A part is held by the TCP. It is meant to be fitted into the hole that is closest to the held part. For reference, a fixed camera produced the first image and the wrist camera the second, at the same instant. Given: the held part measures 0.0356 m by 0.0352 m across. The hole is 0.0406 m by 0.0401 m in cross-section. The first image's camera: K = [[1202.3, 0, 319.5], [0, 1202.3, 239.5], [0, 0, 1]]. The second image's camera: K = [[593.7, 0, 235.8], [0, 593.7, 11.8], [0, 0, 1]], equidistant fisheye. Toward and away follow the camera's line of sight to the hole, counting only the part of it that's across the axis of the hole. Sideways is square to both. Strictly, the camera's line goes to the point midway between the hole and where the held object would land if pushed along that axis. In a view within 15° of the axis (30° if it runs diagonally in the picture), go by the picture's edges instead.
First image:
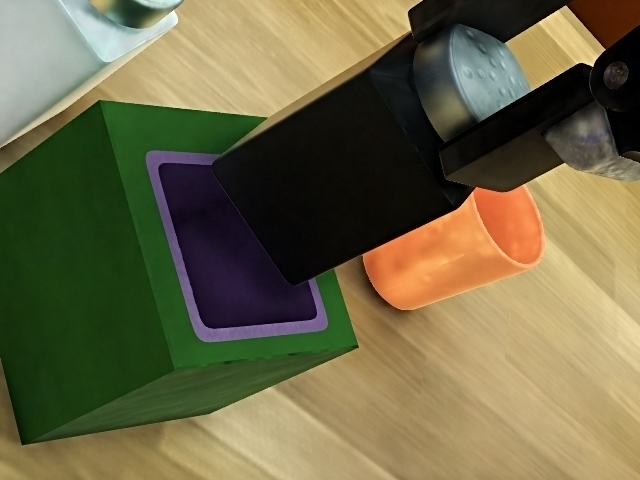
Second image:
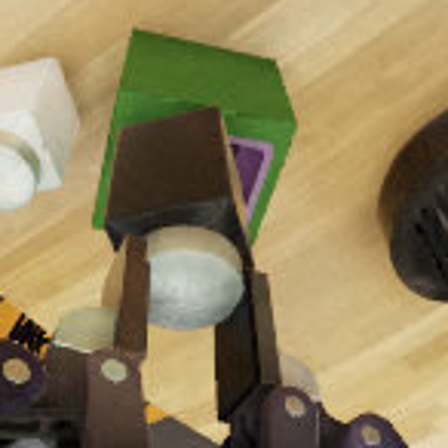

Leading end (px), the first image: (281, 199)
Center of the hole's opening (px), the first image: (240, 243)
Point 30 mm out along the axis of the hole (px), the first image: (331, 192)
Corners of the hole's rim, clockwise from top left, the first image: (154, 161), (273, 168), (320, 319), (203, 330)
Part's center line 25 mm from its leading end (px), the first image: (356, 158)
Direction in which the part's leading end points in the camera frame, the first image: [-0.71, 0.36, 0.60]
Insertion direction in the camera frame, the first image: [-0.71, 0.38, 0.60]
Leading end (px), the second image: (180, 157)
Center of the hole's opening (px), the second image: (197, 184)
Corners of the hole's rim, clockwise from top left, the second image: (154, 127), (266, 150), (236, 234), (133, 216)
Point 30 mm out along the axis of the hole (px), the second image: (200, 237)
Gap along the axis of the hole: 5 mm
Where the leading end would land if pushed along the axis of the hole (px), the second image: (180, 149)
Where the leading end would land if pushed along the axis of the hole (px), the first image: (267, 207)

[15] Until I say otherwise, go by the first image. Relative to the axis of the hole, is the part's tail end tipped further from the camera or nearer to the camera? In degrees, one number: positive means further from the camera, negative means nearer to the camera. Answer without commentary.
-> -0.4

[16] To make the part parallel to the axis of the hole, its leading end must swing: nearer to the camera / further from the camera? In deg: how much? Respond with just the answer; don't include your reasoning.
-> 0.4° nearer

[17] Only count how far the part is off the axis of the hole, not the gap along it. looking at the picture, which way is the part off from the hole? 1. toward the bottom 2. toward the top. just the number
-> 2

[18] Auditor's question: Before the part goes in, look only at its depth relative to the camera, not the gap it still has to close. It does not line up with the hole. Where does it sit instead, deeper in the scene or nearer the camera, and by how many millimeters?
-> Deeper in the scene, 16 mm

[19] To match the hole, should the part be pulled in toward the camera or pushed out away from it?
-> Pulled in

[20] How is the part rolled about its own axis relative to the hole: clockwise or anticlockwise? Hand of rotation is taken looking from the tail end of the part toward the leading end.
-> Anticlockwise

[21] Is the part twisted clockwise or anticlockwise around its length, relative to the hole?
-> Anticlockwise

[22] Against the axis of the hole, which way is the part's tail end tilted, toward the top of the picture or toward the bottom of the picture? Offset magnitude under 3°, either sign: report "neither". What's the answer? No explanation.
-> neither

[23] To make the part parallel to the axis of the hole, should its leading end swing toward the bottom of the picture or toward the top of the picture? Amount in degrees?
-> 0.9° down

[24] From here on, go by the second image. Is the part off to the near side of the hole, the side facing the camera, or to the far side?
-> near

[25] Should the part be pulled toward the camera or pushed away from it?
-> pushed
